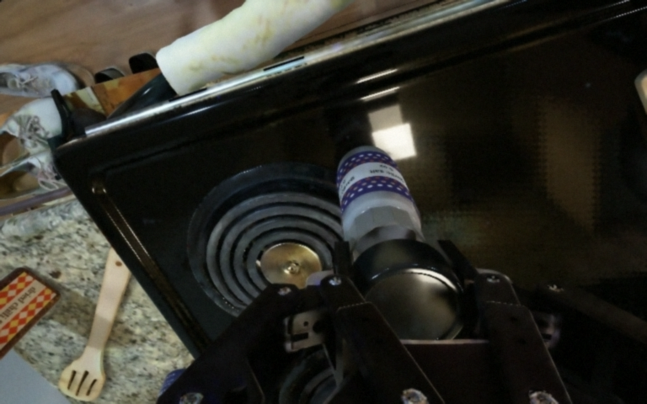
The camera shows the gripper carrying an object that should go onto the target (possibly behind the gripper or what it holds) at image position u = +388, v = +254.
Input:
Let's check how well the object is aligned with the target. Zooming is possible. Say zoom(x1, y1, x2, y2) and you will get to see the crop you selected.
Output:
zoom(330, 170, 530, 370)
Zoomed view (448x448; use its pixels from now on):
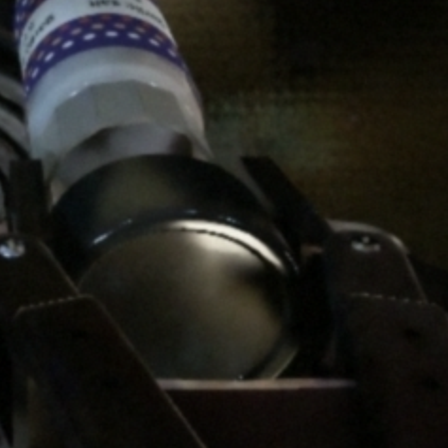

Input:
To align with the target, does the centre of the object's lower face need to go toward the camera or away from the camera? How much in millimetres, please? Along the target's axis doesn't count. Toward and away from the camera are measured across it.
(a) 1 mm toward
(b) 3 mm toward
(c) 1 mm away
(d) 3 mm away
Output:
d

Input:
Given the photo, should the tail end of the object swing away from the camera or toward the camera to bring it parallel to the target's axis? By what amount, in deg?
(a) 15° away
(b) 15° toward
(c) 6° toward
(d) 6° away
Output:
d

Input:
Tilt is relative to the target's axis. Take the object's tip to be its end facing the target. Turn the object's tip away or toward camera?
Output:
toward

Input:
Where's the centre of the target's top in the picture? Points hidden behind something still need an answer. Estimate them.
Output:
(130, 189)

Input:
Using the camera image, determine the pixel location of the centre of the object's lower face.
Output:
(152, 249)

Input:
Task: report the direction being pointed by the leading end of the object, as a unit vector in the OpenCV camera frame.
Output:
[0.01, -0.38, 0.93]

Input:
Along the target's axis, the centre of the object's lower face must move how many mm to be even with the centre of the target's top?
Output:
23 mm

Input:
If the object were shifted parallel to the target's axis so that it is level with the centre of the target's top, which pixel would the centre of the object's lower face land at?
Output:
(132, 179)

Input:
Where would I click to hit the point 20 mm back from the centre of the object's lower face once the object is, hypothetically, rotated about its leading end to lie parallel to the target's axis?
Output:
(175, 326)
